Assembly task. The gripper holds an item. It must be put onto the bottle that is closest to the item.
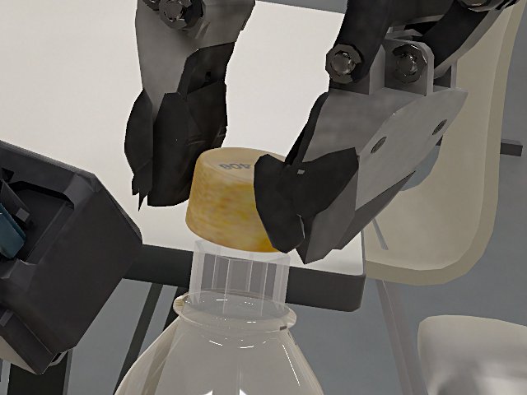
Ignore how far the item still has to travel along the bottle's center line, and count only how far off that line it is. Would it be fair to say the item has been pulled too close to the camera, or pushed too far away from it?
pushed
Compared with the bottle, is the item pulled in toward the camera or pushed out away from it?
Pushed out
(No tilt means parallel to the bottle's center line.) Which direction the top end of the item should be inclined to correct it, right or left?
It should be inclined to the left.
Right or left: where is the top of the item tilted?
right
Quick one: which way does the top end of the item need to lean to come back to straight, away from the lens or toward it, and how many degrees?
Away from the lens, 5.1°
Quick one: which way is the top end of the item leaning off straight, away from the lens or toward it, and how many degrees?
Toward the lens, 5.1°
